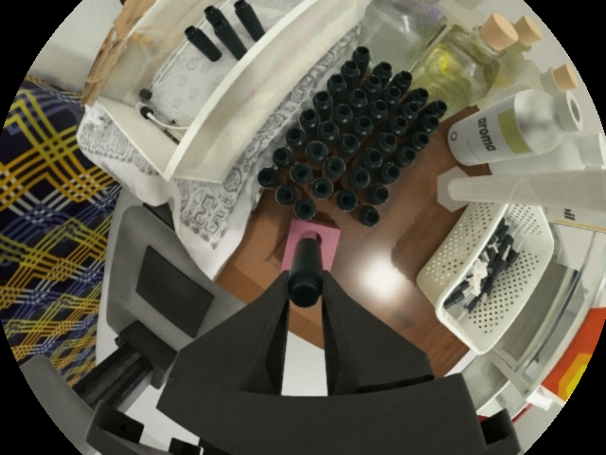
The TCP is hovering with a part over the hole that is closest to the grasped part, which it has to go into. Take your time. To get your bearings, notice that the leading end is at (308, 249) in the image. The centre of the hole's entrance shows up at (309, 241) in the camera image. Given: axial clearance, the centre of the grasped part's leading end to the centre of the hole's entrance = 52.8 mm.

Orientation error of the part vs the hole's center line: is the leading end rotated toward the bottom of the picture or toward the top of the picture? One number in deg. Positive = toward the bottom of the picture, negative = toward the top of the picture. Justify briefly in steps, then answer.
Leading end at (308, 249)
50 mm back along its center line: (305, 282)
If it were straight, that would be at (303, 273)
The difference has a component of 9.2 px toward the bottom of the picture
At about 1.87 px/mm, that's 9.2 / 1.87 = 4.9 mm
Its back end leans asin(4.9 / 50) = 6° that way, so its leading end points toward the top of the picture
Answer: -6

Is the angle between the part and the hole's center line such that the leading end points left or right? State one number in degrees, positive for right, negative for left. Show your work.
Leading end at (308, 249)
50 mm back along its center line: (305, 282)
If it were straight, that would be at (303, 273)
The difference has a component of 1.6 px right
At about 2.02 px/mm, that's 1.6 / 2.02 = 0.8 mm
Its back end leans asin(0.8 / 50) = 1° that way, so its leading end points left
Answer: -1

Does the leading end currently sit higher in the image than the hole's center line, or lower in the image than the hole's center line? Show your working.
Leading end at (308, 249), hole at (309, 241)
Gap along the axis ≈ 52.8 mm
Pushed straight in, it lands at (310, 236)
Its miss has a component of 5.1 px toward the top of the picture
Scale that way ≈ 1.03 px/mm
Offset = 5.1 / 1.03 = 5.0 mm
Answer: higher

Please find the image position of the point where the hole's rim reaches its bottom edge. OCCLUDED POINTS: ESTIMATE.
(309, 253)

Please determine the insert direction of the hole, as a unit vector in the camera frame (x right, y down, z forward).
[0.06, -0.13, 0.99]

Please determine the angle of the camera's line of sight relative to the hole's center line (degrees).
12°

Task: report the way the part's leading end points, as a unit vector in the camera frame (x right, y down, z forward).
[0.05, -0.23, 0.97]

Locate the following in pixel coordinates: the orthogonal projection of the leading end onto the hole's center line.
(307, 256)
